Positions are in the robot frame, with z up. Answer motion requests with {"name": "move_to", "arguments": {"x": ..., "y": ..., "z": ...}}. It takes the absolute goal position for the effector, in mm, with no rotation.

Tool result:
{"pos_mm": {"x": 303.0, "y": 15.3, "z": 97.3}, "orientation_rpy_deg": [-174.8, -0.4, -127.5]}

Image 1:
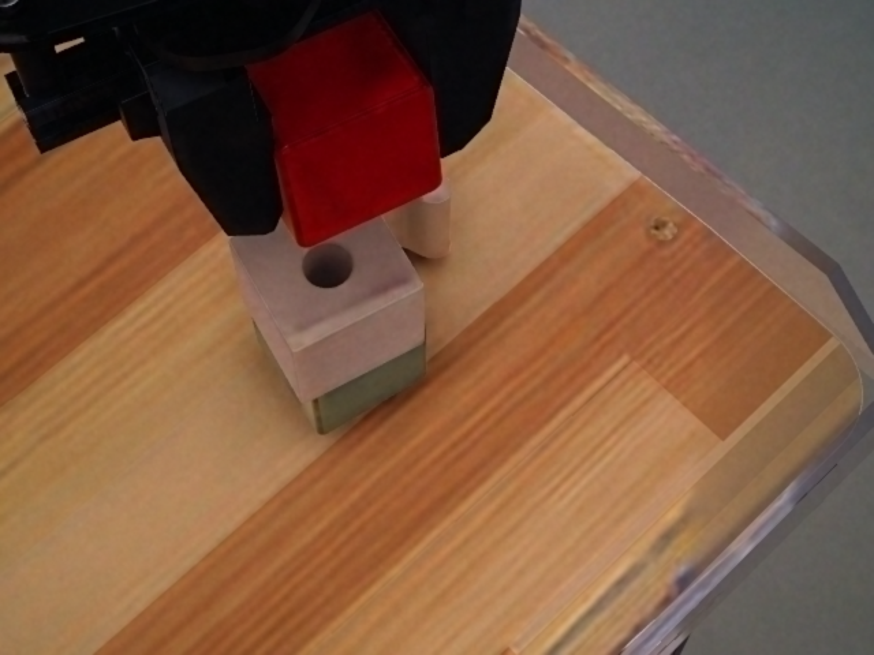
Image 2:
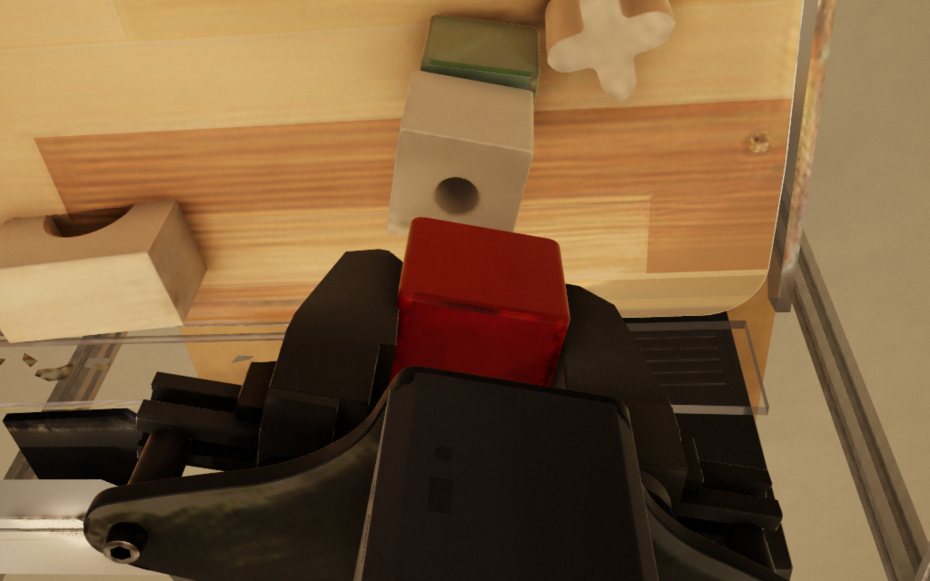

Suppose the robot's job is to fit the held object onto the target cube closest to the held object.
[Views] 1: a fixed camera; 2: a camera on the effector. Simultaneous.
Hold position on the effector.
{"name": "move_to", "arguments": {"x": 303.0, "y": 15.3, "z": 97.3}}
